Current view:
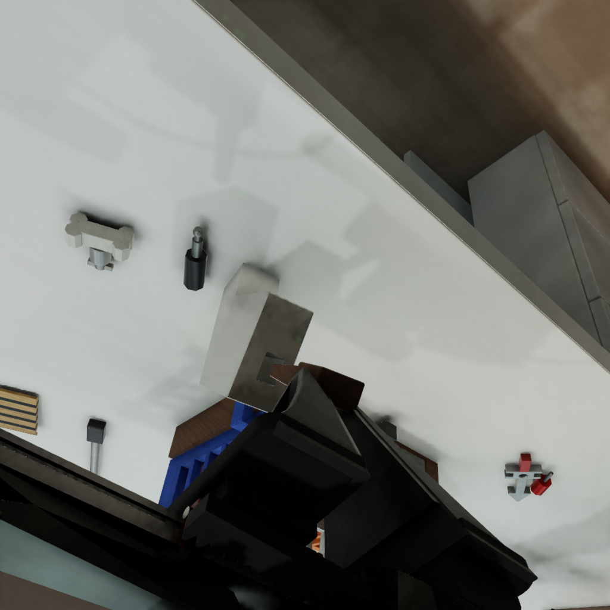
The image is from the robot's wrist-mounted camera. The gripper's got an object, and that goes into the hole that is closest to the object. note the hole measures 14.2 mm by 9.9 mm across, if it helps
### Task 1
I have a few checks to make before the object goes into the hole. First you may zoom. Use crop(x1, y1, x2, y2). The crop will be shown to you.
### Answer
crop(210, 310, 310, 410)
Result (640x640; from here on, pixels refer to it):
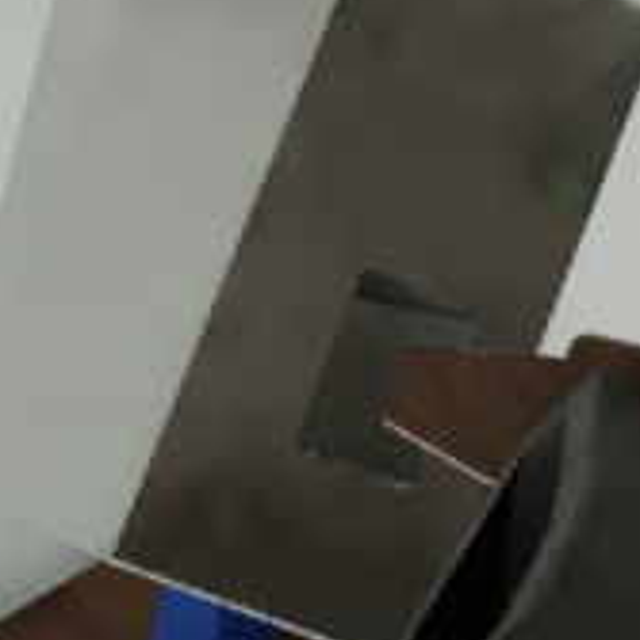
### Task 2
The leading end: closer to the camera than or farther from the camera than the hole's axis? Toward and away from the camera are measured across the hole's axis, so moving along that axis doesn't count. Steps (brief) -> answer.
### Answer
Leading end at [429, 395], hole at [387, 380]
Gap along the axis ≈ 18.4 mm
Pushed straight in, it lands at [341, 373]
Its miss has a component of 45.7 px closer to the camera
Scale that way ≈ 12.97 px/mm
Offset = 45.7 / 12.97 = 3.5 mm
Final answer: closer
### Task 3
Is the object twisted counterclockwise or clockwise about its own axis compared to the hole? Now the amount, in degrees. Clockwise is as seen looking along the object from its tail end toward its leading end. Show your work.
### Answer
Across its leading end, its midline runs from [414, 435] to [443, 356]
Matched to the hole, that would run from [413, 435] to [444, 356]
So it's rolled about 1° counterclockwise
Final answer: 1° counterclockwise
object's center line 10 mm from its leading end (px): [482, 412]
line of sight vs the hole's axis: 20°
